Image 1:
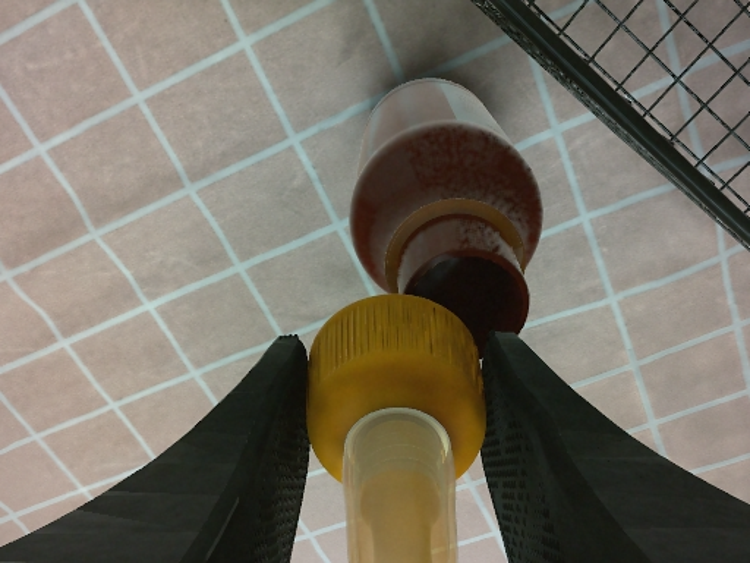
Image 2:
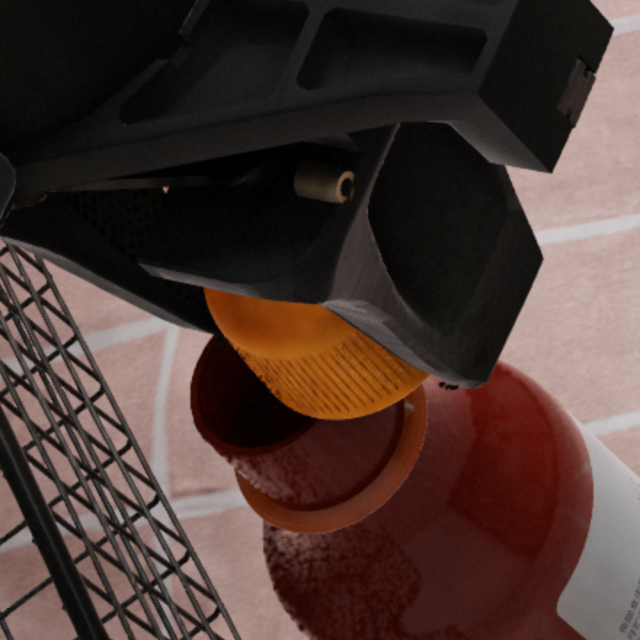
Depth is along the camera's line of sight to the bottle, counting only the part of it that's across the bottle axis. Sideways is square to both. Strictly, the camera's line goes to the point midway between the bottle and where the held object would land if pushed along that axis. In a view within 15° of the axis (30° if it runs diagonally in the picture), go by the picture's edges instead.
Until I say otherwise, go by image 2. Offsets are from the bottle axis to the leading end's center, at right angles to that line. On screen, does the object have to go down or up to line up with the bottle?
Down
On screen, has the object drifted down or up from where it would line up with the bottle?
Up
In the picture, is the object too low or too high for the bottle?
It's too high in the picture.
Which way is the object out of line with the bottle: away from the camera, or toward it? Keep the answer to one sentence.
It is out of line toward the camera.
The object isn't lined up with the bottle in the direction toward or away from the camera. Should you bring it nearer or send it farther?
Farther
